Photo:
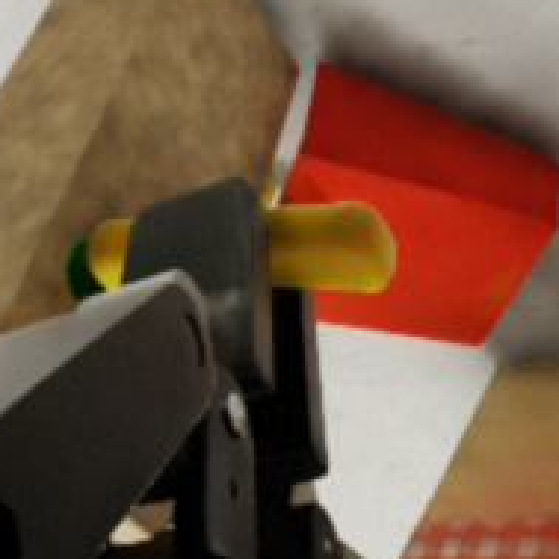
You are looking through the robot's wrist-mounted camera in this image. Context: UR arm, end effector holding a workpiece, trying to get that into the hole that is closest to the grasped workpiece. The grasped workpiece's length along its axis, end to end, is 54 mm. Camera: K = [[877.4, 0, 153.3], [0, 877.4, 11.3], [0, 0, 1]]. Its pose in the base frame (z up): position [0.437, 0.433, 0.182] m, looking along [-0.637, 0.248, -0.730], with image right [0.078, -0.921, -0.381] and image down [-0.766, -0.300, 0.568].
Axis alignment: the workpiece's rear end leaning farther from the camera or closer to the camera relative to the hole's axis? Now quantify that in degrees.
closer, 1°
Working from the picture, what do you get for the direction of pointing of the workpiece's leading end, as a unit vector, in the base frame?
[-0.58, 0.81, -0.01]
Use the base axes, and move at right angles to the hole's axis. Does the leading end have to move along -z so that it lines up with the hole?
no
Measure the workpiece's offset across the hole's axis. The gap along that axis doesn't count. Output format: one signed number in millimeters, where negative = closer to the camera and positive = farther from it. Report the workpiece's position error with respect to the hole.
1
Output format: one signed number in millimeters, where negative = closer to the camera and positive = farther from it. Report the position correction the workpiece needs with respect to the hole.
-1
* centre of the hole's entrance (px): [95, 277]
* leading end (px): [103, 258]
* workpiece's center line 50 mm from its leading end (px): [357, 248]
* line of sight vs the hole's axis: 49°
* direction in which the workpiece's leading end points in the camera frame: [-0.79, 0.19, 0.58]
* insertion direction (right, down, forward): [-0.80, 0.20, 0.57]
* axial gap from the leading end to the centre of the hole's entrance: 1 mm
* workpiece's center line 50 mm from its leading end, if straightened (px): [359, 246]
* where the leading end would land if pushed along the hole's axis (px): [100, 258]
